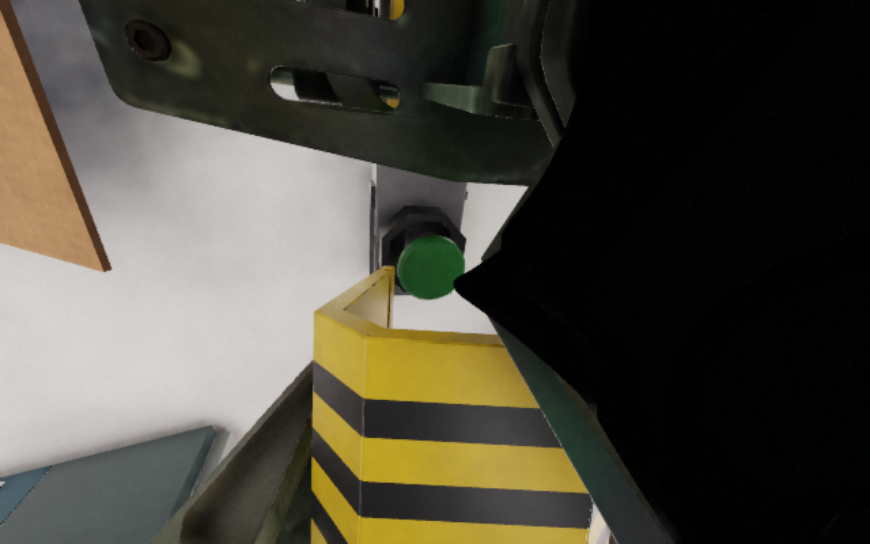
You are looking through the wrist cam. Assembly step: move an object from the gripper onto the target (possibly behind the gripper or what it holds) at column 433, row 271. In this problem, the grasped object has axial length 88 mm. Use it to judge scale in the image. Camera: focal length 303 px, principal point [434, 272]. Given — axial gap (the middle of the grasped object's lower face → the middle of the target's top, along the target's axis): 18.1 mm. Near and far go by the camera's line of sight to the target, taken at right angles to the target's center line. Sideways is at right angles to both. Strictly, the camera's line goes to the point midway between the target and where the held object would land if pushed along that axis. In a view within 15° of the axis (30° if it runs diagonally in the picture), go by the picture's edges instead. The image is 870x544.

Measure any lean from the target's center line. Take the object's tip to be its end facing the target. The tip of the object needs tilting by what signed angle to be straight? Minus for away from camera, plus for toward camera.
+23.0°
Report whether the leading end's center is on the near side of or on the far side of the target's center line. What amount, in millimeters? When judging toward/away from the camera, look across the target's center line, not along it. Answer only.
far side, 18 mm
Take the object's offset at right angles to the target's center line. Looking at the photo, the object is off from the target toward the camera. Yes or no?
No
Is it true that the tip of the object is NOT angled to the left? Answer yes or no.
yes
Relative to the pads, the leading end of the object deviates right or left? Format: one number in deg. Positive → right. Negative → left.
-0.5
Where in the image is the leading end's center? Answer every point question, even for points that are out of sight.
[448, 326]
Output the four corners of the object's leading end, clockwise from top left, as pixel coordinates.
[383, 265], [520, 274], [509, 384], [378, 376]
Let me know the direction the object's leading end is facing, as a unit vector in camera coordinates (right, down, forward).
[0.00, -0.13, 0.99]
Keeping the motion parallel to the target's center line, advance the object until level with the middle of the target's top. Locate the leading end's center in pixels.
[438, 304]
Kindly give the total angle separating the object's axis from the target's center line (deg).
23.4°
